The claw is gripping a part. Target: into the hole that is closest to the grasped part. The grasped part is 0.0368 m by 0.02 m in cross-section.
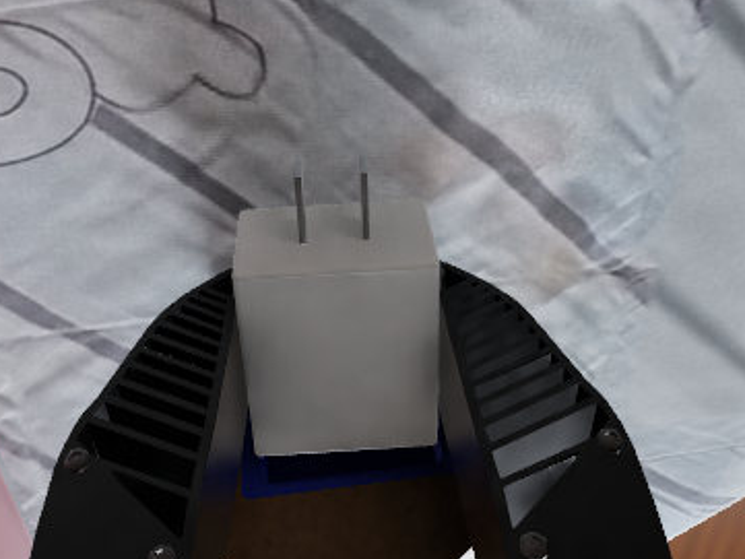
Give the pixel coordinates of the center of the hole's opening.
[347, 421]
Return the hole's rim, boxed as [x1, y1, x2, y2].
[258, 363, 443, 485]
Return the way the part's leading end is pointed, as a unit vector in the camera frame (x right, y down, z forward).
[0.05, 0.90, 0.44]
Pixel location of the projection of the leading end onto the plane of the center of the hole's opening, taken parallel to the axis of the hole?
[345, 421]
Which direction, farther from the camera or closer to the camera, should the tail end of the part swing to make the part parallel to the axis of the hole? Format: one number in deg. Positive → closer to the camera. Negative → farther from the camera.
20
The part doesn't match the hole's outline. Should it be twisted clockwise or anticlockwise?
anticlockwise
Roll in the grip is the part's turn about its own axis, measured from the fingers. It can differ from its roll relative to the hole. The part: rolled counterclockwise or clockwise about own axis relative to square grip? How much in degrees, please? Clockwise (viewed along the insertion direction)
Counterclockwise, 1°
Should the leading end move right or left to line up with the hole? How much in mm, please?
Right, 0.5 mm
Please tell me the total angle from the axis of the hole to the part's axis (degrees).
20°
